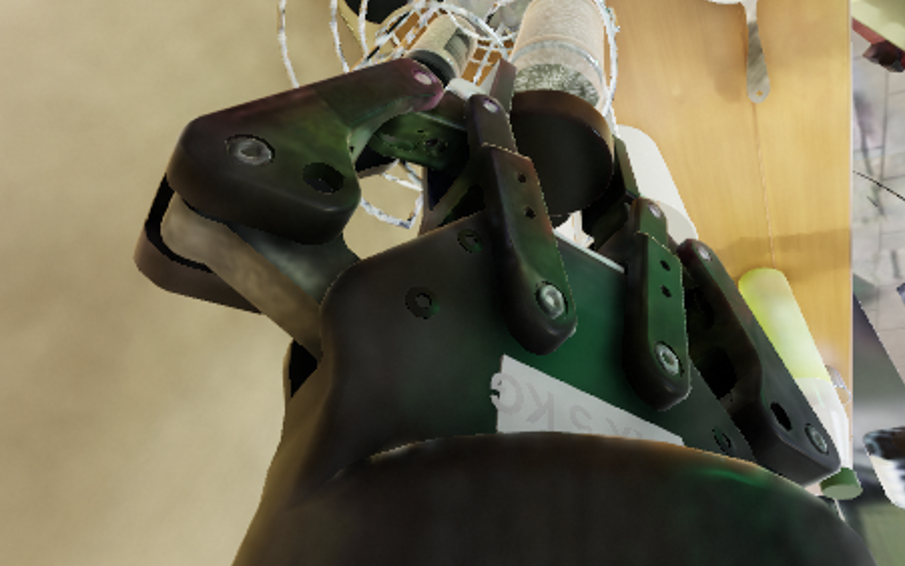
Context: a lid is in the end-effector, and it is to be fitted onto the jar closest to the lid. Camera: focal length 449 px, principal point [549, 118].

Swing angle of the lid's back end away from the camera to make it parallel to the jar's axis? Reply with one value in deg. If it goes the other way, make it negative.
-3
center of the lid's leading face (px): [547, 144]
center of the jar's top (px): [552, 92]
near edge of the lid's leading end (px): [555, 89]
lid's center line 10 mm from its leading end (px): [544, 163]
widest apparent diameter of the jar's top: 106 px
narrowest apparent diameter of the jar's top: 92 px
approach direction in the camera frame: [0.08, -0.53, 0.84]
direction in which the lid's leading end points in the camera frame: [0.09, -0.57, 0.82]
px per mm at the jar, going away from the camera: 2.1
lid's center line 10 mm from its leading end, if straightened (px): [544, 162]
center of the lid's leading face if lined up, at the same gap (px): [544, 143]
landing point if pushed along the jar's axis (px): [554, 93]
